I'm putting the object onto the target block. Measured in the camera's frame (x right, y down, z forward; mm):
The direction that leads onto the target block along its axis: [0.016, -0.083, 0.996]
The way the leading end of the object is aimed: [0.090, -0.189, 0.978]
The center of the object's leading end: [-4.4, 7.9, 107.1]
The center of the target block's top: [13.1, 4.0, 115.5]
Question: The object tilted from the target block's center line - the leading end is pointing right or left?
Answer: right
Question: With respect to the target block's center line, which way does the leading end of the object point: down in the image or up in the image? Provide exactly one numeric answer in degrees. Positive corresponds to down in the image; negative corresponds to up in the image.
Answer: -6
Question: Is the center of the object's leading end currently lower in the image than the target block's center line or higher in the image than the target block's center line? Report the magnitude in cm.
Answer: 0.31 cm lower
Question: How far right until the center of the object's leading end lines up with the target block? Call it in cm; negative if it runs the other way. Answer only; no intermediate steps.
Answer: 1.74
